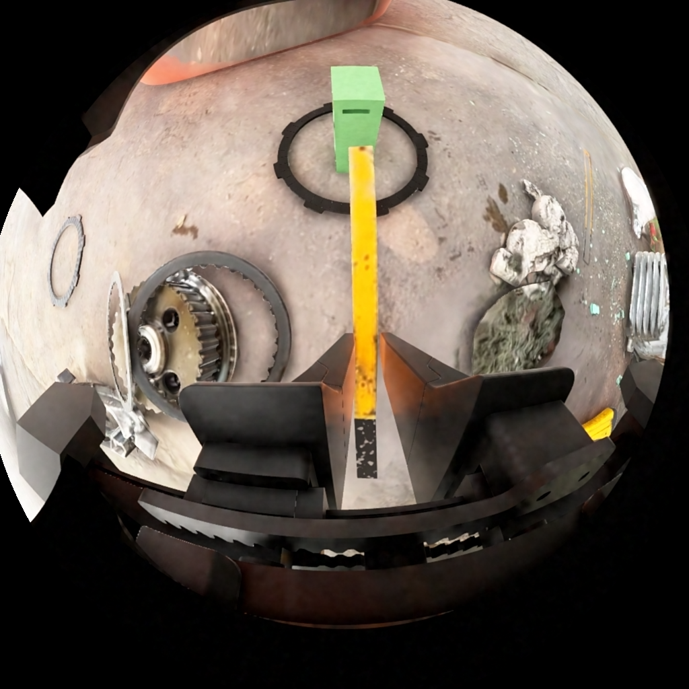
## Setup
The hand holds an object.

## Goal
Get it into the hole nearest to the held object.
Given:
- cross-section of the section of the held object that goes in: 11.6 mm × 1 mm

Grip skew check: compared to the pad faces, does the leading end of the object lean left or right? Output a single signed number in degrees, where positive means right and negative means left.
0

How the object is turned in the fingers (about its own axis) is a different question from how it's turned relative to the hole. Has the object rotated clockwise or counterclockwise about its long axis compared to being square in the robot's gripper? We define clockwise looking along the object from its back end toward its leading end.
counterclockwise

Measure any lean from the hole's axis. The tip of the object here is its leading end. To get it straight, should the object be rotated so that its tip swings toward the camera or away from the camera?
Away from the camera

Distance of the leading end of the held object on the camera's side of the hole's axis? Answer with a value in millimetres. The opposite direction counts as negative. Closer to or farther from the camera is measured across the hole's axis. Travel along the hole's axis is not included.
-2.4

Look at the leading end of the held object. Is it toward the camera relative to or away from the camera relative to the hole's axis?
away

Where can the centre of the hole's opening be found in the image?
(356, 111)

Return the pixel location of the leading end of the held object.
(360, 146)

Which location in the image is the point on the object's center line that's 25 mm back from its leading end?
(363, 190)

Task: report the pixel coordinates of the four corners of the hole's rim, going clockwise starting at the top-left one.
(342, 109), (370, 109), (369, 113), (342, 113)

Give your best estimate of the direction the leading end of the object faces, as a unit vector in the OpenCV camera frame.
[-0.03, -0.97, -0.22]

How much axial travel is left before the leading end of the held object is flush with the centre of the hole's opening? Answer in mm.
24.2 mm

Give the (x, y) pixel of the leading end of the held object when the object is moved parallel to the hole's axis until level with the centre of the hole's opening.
(356, 114)
